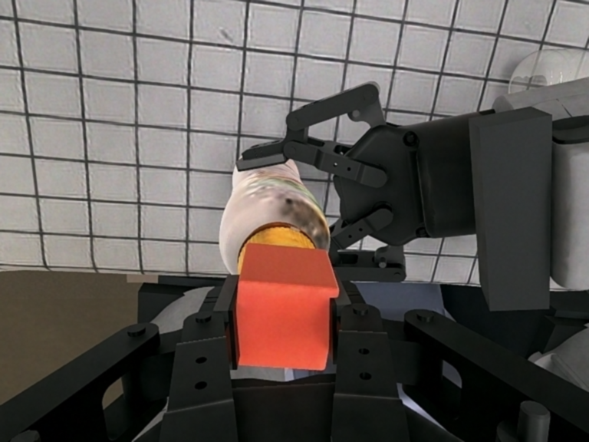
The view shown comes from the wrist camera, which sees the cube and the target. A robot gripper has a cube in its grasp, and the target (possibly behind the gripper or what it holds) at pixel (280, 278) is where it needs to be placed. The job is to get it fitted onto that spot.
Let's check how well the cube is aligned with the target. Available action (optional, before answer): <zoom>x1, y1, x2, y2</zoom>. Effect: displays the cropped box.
<zoom>190, 210, 340, 360</zoom>
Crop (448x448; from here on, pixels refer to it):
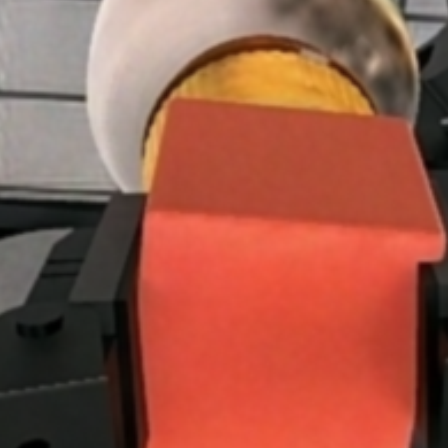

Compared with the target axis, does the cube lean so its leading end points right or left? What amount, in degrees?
right, 3°

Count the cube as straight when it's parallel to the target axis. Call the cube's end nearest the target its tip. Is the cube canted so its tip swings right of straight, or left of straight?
Right

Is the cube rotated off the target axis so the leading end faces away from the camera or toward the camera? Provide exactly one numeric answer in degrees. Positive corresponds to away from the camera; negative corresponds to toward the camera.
1

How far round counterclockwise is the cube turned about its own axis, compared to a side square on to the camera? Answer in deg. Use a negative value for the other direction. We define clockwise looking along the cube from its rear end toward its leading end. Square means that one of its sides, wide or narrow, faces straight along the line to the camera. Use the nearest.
-8
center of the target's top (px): (271, 205)
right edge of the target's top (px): (393, 186)
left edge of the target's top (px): (147, 224)
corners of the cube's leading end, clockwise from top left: (168, 92), (410, 115), (376, 323), (150, 305)
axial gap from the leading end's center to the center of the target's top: 2 mm
